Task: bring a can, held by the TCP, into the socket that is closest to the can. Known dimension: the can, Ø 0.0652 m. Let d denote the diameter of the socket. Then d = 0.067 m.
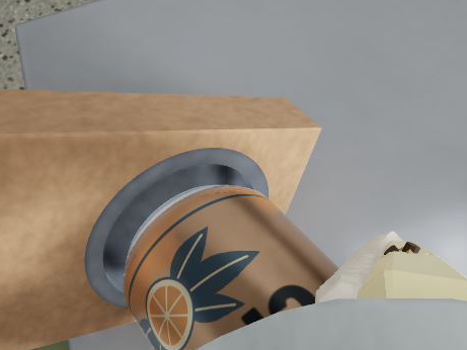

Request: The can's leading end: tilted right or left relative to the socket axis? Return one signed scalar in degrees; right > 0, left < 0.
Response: -1

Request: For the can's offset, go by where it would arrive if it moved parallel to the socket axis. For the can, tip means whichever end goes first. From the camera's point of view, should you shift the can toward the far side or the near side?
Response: The far side
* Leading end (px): (189, 241)
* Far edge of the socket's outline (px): (213, 273)
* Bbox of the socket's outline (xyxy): [103, 164, 255, 298]
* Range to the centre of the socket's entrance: 19.8 cm
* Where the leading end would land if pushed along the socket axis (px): (181, 230)
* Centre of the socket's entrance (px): (185, 236)
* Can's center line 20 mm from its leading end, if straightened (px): (216, 276)
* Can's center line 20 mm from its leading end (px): (217, 275)
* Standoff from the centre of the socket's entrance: 7 mm

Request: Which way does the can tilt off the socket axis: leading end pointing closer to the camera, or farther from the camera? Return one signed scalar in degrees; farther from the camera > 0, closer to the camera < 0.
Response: -1
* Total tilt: 2°
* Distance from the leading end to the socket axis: 4 mm
